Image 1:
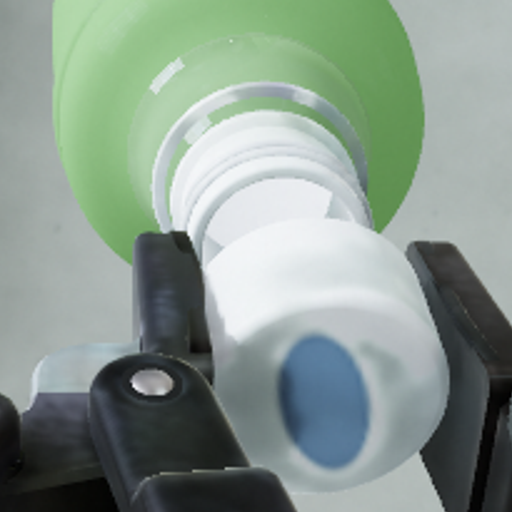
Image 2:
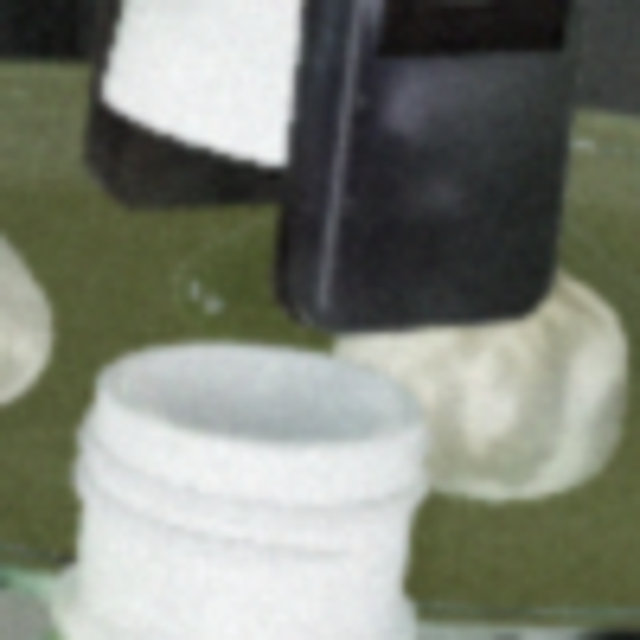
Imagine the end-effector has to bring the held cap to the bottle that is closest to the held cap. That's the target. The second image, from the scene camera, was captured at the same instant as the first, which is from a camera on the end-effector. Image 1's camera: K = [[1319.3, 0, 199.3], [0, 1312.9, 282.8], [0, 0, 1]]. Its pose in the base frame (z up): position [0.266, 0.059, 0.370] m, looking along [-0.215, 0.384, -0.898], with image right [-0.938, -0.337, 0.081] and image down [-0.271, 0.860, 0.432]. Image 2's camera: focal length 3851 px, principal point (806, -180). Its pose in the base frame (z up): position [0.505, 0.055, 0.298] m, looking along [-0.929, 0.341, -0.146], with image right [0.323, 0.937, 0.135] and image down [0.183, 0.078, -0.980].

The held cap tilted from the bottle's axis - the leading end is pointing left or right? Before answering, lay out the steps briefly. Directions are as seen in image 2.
Leading end at (291, 134)
10 mm back along its center line: (321, 11)
If it were straight, that would be at (306, 10)
The difference has a component of 14.5 px right
At about 12.94 px/mm, that's 14.5 / 12.94 = 1.1 mm
Its back end leans asin(1.1 / 10) = 6° that way, so its leading end points left
So: Left
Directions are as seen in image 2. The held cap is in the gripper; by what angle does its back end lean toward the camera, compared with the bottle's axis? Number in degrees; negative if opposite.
-4
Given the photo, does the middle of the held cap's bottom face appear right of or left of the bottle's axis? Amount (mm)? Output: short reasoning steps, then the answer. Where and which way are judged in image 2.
Leading end at (291, 134), bottle at (262, 390)
Gap along the axis ≈ 20.9 mm
Pushed straight on, it lands at (261, 391)
Its miss has a component of 1.5 px left
Scale that way ≈ 12.76 px/mm
Offset = 1.5 / 12.76 = 0.1 mm
So: 0.1 mm left
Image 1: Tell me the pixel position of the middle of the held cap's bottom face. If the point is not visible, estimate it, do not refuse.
(303, 319)
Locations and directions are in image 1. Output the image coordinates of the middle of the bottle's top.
(280, 252)
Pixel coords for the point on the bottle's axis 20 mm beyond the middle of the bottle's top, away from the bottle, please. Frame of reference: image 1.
(302, 317)
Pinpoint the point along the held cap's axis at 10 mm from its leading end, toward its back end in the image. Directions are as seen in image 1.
(315, 367)
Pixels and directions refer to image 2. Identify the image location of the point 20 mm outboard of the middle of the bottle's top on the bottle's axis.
(291, 145)
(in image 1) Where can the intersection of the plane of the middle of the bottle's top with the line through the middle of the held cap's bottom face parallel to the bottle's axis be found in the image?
(280, 251)
